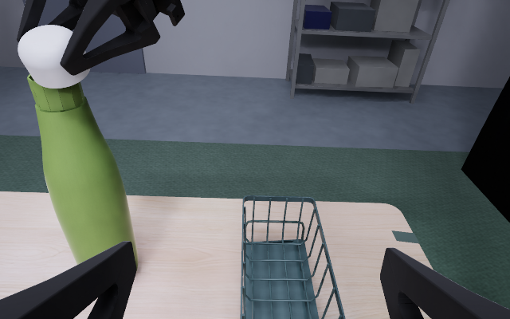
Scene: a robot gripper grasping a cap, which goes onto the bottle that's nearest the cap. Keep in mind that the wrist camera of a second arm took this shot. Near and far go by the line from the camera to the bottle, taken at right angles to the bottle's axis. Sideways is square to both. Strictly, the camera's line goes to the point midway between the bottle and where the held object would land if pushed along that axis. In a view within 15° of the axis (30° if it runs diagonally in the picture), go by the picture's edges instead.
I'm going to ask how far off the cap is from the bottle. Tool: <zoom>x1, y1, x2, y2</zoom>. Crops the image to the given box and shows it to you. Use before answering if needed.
<zoom>0, 0, 150, 150</zoom>
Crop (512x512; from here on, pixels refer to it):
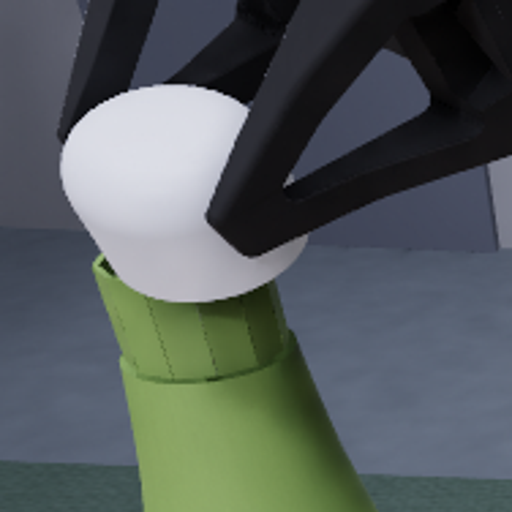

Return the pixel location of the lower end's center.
(212, 236)

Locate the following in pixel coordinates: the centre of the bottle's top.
(181, 255)

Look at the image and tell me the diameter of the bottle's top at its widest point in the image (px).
173 px

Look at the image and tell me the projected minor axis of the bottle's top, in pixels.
49 px

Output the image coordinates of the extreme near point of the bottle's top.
(188, 280)

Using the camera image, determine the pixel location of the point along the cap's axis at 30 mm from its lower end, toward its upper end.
(152, 126)

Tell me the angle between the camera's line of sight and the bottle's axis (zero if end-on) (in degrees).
72°

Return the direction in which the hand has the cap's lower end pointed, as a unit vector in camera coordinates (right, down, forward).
[-0.07, 0.55, 0.83]

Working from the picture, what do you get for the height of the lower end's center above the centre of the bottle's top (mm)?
8 mm

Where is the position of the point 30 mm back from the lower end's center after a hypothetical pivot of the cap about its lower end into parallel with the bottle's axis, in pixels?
(173, 102)

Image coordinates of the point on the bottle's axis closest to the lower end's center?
(170, 221)

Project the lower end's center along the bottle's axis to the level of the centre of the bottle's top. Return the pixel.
(222, 271)

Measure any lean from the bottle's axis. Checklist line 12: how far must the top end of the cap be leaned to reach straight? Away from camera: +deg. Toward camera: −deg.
20°

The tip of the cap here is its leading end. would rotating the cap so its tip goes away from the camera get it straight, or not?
no

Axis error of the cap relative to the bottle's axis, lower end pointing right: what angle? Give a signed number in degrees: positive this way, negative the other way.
+10

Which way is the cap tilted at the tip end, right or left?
Right

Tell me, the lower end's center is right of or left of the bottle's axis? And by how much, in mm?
Right, 7 mm

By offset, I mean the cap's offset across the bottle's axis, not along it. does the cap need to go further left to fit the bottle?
yes

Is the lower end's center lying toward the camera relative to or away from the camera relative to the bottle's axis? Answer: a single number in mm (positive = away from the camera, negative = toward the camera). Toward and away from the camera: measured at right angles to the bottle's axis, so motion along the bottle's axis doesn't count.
-15

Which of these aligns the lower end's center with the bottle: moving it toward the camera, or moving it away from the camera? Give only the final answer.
Away
